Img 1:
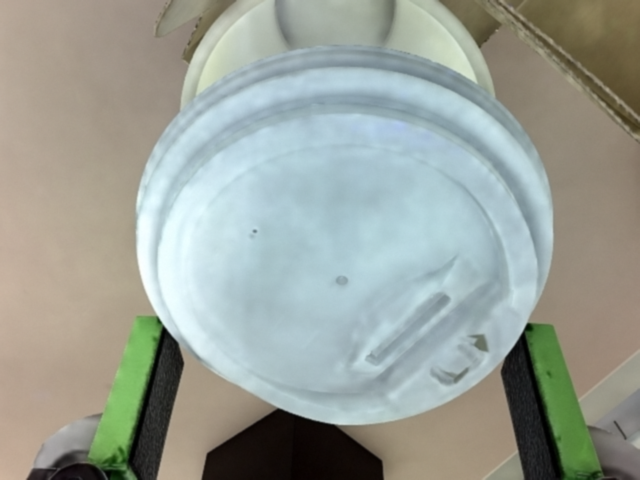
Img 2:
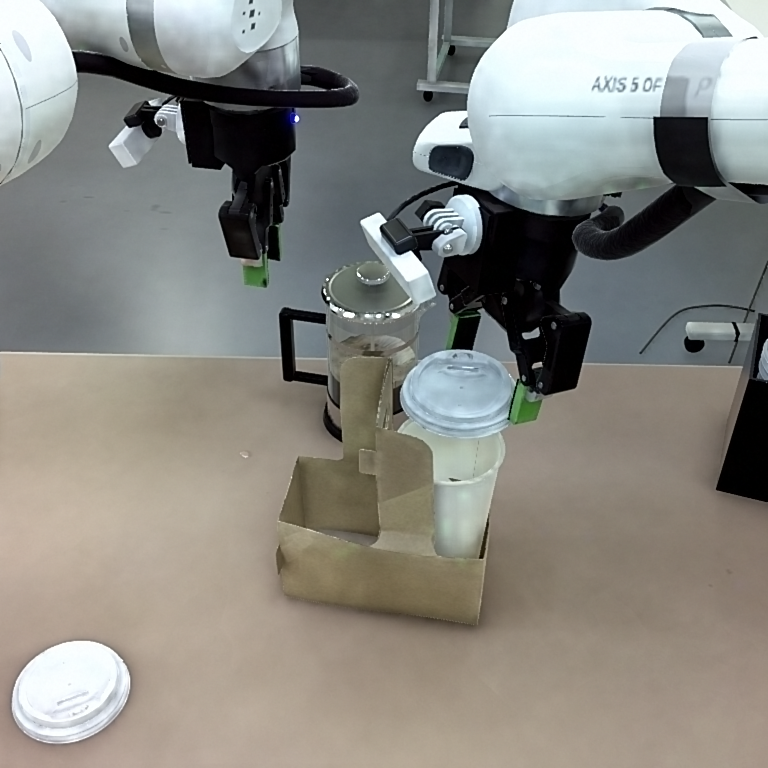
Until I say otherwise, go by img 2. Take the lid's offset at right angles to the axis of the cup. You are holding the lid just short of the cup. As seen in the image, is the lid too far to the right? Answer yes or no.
Yes

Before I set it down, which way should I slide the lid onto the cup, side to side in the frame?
Left

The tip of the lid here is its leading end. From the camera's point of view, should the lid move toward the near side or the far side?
Toward the near side.
